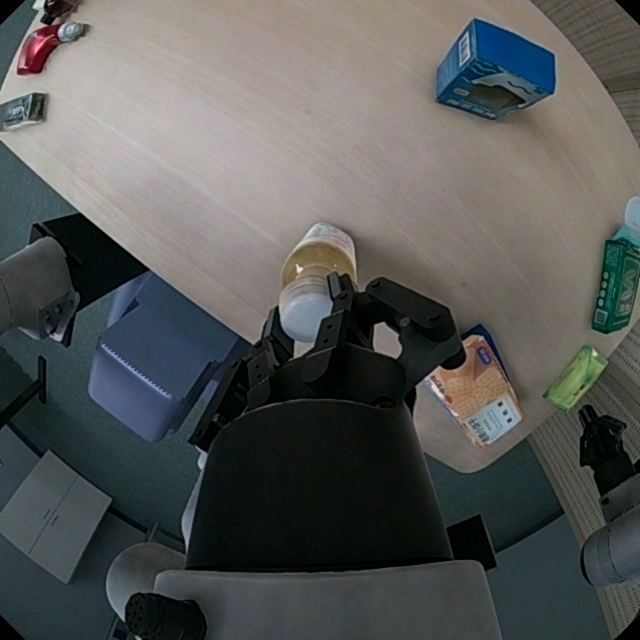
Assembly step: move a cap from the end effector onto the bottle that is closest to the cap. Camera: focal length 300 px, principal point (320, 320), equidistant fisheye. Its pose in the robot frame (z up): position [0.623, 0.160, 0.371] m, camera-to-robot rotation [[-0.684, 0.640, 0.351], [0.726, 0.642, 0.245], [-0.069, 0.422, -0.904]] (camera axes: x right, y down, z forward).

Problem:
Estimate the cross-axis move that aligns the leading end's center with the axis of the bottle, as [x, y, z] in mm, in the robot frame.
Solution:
[-1.3, 2.3, 0.0]
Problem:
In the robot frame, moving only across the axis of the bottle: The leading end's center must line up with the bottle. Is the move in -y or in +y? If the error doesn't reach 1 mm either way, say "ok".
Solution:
+y
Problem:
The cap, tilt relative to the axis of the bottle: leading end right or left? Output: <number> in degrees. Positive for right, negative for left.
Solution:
-14
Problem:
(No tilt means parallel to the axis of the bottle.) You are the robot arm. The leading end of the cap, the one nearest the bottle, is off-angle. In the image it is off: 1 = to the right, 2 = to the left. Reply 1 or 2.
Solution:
2
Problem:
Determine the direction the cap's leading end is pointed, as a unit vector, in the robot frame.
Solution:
[-0.05, -0.31, -0.95]
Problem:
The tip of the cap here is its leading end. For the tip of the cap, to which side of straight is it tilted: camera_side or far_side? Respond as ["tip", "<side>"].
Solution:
["tip", "camera_side"]
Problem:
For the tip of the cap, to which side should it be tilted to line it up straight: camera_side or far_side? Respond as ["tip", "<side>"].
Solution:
["tip", "far_side"]
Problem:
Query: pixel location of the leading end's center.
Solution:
(309, 301)
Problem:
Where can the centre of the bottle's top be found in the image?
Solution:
(313, 299)
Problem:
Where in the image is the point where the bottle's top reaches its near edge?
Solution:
(320, 275)
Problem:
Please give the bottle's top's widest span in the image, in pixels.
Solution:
51 px
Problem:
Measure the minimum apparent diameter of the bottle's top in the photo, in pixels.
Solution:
47 px
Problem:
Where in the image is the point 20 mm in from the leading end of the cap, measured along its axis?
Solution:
(312, 320)
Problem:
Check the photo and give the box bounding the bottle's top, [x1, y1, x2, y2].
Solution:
[288, 275, 339, 322]
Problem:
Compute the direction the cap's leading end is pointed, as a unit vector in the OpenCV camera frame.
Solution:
[-0.13, -0.64, 0.76]
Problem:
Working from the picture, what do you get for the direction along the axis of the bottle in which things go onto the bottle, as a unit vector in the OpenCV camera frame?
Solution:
[0.07, -0.42, 0.90]
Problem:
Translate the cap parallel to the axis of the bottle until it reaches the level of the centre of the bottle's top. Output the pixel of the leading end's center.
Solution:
(310, 298)
